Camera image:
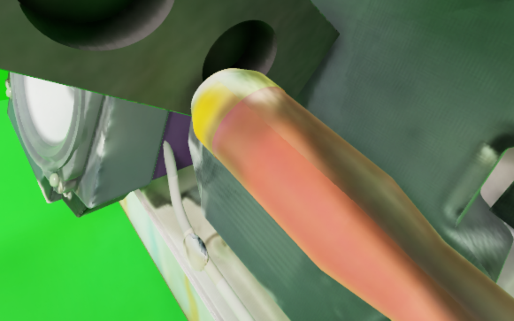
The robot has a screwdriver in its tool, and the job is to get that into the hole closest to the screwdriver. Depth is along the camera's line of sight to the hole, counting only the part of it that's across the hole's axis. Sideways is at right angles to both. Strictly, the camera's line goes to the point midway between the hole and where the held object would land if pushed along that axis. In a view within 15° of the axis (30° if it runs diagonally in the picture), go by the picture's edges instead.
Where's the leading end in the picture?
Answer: (219, 93)

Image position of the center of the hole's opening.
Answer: (243, 60)

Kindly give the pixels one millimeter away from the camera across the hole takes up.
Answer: 1.8

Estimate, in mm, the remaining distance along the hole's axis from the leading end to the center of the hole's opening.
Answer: 2.2 mm

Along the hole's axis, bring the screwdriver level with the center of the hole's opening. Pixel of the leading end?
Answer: (215, 90)

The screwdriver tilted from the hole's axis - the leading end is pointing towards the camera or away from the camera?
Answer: Towards

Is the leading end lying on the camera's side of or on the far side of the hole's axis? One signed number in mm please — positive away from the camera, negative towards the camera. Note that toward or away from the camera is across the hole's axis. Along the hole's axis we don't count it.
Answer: -0.8

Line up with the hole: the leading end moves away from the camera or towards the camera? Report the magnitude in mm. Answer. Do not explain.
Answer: Away, 0.8 mm

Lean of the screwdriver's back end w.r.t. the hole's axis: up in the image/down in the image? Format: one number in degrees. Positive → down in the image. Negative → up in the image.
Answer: 1

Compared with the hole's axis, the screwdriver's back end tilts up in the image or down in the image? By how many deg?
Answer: Down, 1°
